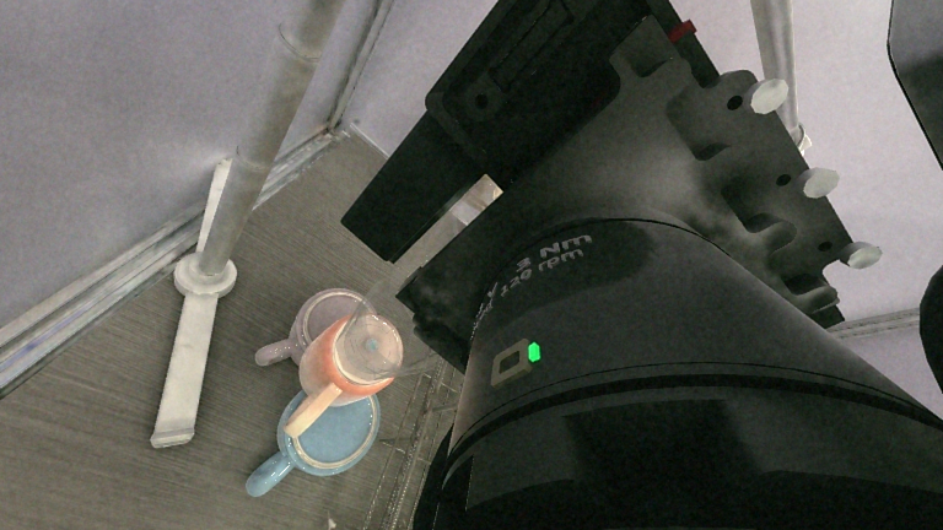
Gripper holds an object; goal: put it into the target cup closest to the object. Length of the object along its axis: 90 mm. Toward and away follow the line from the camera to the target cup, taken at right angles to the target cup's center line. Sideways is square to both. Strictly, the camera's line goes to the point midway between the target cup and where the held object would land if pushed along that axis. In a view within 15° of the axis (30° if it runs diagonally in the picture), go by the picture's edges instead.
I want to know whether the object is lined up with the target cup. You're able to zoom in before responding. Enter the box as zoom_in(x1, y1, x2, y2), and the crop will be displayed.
zoom_in(280, 230, 470, 420)
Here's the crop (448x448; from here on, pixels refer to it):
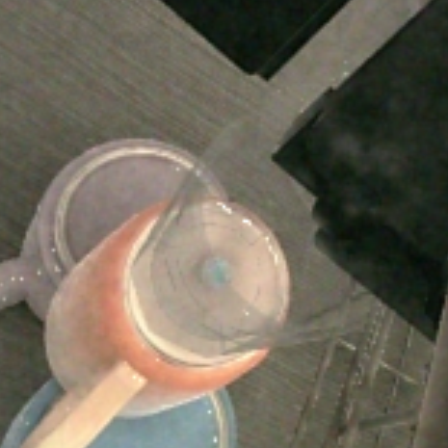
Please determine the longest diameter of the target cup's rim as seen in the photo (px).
222 px
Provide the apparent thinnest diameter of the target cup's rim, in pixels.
191 px
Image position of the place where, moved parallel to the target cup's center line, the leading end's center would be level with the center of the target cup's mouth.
[301, 194]
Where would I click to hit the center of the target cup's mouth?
[312, 212]
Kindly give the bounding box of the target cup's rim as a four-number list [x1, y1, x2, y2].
[203, 111, 403, 326]
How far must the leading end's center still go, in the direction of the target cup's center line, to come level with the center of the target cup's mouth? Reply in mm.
32 mm
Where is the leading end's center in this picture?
[349, 162]
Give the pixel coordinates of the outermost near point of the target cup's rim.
[221, 272]
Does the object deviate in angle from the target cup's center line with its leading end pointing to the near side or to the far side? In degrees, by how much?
Far side, 1°
